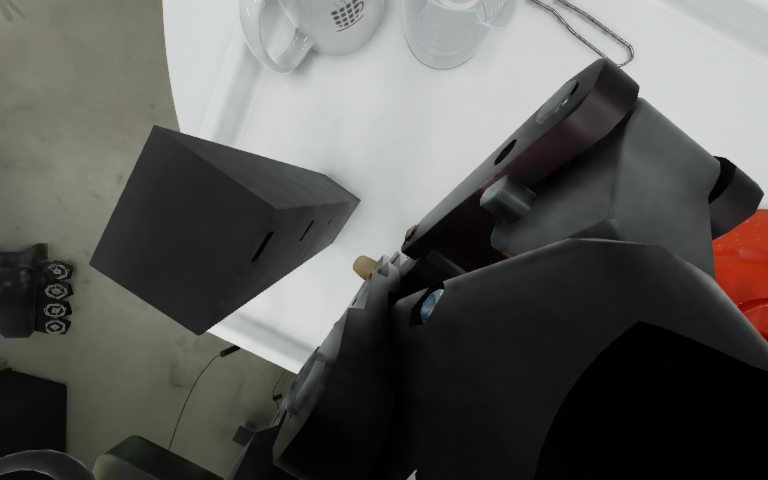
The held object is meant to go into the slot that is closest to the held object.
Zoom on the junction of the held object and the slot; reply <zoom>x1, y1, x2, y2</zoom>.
<zoom>260, 190, 370, 300</zoom>
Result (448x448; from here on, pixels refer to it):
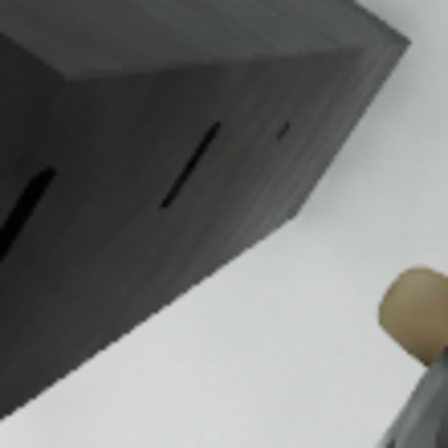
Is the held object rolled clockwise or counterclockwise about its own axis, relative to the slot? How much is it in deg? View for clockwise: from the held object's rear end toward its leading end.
clockwise, 16°
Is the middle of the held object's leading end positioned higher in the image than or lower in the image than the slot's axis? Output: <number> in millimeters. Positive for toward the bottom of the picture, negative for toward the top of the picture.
-1.5
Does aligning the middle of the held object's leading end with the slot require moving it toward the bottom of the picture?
yes
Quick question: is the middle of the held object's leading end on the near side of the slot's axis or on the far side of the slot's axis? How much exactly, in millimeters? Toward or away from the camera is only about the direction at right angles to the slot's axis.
Can't tell exactly from this view: somewhere between 5.0 mm to the near side and 5.0 mm to the far side. A closer look or another angle would help.
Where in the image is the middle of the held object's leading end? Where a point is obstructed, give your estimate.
(389, 287)
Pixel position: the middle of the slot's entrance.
(190, 165)
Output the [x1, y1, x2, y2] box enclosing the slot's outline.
[156, 120, 224, 212]
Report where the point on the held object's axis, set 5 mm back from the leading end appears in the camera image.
(422, 310)
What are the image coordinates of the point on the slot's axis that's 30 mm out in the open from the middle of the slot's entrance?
(392, 304)
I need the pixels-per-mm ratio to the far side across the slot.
1.8
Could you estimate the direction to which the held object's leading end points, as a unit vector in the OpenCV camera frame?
[-0.81, -0.58, -0.06]
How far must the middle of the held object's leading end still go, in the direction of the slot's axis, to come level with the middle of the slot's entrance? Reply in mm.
28.5 mm
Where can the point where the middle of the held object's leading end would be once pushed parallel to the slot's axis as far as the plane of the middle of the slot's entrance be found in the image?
(195, 153)
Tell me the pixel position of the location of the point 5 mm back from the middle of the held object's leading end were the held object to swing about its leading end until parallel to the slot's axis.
(422, 310)
